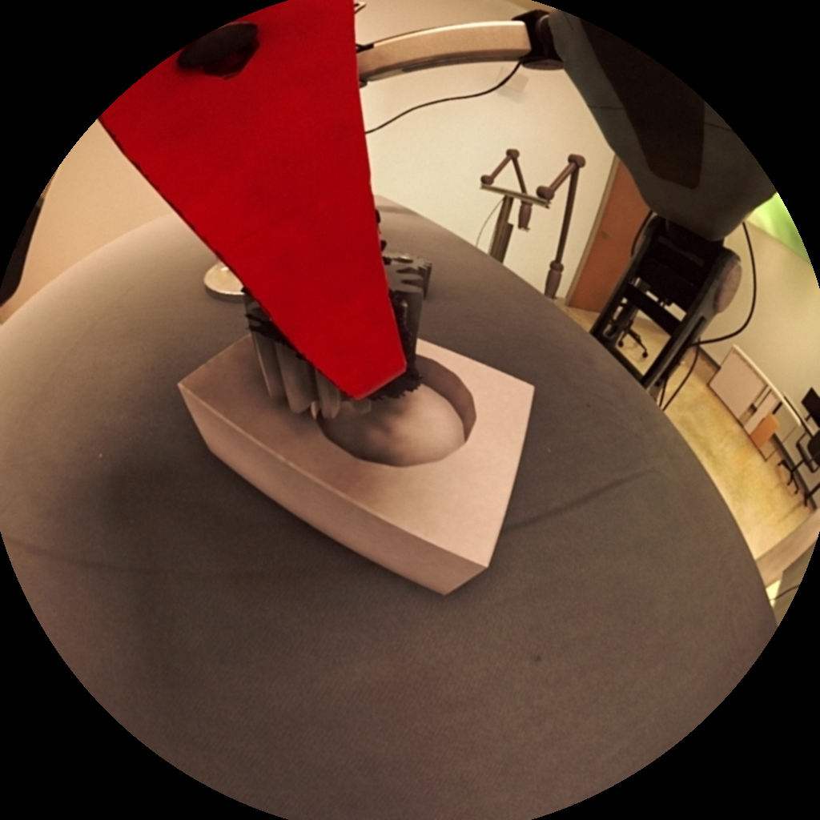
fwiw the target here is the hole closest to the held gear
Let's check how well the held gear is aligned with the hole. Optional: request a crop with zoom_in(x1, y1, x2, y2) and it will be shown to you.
zoom_in(170, 150, 590, 570)
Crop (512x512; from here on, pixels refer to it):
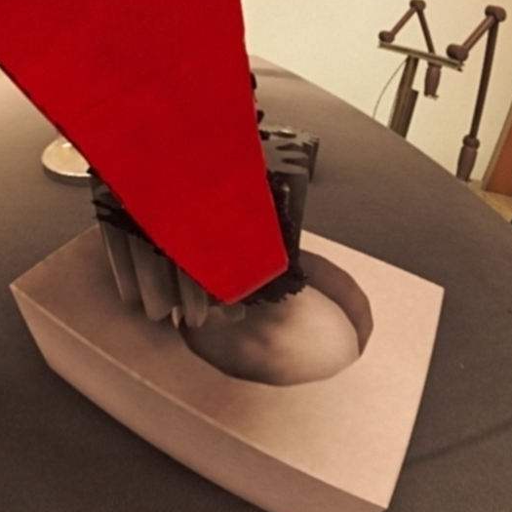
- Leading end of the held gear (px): (204, 259)
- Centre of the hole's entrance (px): (274, 300)
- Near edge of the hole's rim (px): (279, 386)
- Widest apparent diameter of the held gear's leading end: 183 px
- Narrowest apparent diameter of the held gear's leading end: 113 px
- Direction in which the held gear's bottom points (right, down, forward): [-0.10, 0.69, 0.72]
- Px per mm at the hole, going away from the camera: 3.2
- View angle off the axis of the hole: 47.7 degrees
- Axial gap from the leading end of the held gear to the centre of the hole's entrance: 2 mm
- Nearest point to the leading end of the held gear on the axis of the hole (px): (276, 291)
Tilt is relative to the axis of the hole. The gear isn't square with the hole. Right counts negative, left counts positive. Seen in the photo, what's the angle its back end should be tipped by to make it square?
-3.0°
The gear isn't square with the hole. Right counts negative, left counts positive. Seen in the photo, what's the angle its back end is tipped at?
3.0°
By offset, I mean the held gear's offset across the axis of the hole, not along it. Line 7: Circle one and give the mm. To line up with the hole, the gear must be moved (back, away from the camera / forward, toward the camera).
Forward, toward the camera, 10 mm
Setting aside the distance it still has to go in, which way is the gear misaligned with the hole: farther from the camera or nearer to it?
Farther
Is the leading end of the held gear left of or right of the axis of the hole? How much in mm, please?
Left, 16 mm
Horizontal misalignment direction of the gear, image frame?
left
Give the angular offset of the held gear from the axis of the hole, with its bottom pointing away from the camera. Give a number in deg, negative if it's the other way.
+1.1
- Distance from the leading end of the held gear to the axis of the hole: 19 mm
